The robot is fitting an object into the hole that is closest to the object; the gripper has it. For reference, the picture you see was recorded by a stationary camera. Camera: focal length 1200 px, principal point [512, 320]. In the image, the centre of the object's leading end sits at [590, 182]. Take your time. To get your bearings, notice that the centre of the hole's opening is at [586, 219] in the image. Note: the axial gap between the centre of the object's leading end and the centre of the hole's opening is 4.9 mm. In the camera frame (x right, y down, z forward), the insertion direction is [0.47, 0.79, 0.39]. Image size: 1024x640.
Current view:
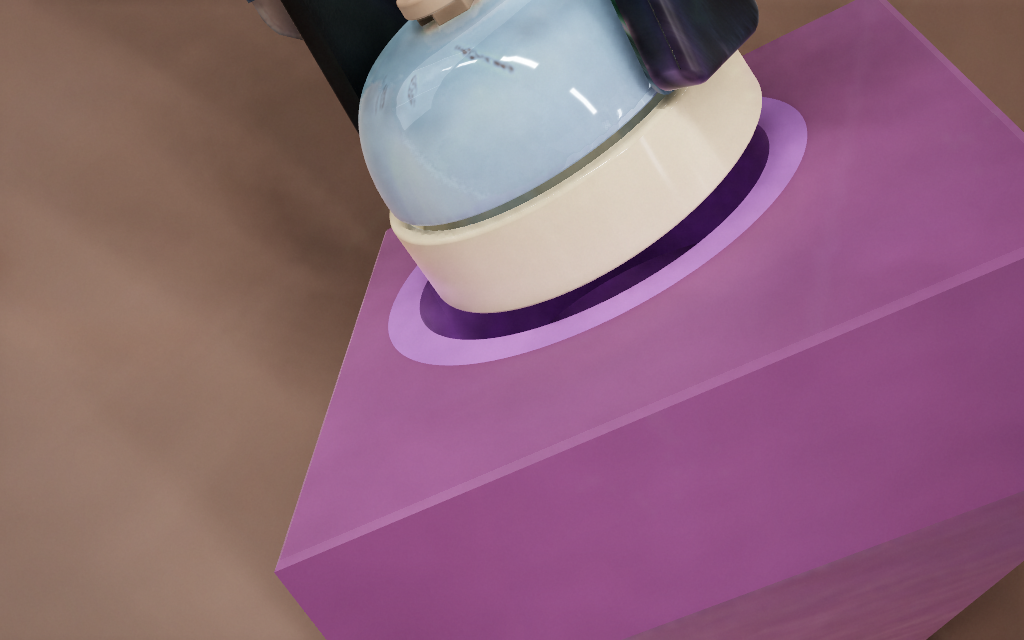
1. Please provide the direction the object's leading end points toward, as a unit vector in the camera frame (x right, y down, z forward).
[0.54, 0.71, 0.45]
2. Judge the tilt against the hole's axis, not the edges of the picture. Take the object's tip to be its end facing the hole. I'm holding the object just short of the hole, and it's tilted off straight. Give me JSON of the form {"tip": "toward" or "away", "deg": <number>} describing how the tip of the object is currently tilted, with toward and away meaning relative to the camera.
{"tip": "away", "deg": 4.1}
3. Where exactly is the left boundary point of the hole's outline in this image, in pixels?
[419, 310]
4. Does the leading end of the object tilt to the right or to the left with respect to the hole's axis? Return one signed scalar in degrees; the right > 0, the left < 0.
5.4
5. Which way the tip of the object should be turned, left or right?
It should be turned to the left.
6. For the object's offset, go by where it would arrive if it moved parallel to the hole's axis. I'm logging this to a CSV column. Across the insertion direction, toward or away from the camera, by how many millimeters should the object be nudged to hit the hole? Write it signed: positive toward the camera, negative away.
2.7
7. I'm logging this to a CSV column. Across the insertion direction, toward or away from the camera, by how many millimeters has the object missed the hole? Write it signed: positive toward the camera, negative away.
-2.7
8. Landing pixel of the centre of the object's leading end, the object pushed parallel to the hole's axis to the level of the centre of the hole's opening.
[602, 205]
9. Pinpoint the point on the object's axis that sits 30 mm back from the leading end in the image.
[497, 44]
